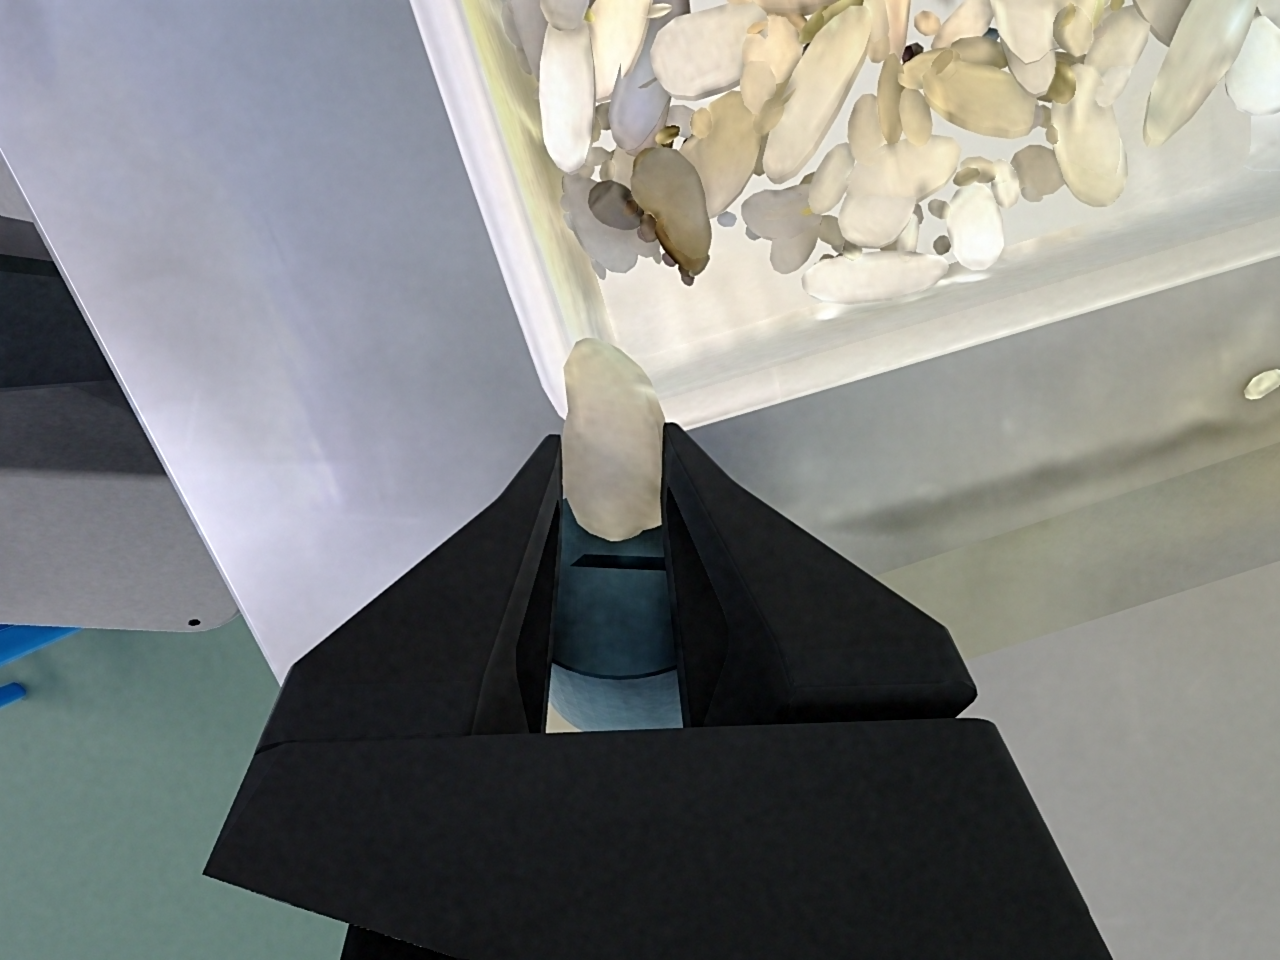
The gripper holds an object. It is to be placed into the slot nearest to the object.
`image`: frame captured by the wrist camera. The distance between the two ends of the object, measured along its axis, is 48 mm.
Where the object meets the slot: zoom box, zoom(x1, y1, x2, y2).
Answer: zoom(450, 310, 780, 640)
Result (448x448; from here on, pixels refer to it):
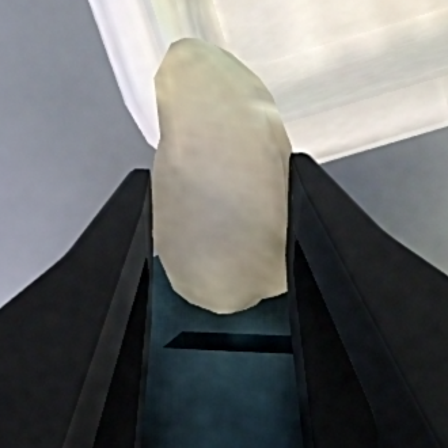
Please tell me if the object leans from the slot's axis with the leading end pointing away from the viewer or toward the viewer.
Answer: toward
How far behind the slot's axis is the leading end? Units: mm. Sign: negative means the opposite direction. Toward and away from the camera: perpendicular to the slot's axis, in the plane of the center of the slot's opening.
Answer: 5.1
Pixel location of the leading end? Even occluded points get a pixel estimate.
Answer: (234, 312)
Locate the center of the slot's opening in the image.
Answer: (240, 342)
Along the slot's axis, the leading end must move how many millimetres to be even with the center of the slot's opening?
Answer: 2.3 mm
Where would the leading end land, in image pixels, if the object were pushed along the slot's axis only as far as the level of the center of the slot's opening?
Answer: (235, 320)
